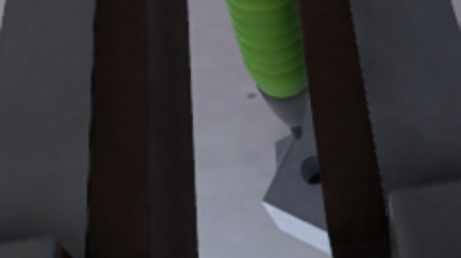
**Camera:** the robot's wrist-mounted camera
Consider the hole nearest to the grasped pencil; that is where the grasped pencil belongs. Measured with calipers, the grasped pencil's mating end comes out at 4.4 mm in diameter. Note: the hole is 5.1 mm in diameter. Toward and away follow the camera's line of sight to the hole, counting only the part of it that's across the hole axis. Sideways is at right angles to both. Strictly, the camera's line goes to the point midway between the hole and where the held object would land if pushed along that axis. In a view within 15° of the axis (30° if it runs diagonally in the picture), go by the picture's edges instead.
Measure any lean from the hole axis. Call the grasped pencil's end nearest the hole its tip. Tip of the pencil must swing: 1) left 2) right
2
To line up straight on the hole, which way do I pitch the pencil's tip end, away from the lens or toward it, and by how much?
Away from the lens, 4°
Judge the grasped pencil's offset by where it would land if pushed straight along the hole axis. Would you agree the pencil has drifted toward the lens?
Yes
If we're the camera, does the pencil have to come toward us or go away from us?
away from us
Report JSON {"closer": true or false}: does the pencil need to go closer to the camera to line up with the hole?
{"closer": false}
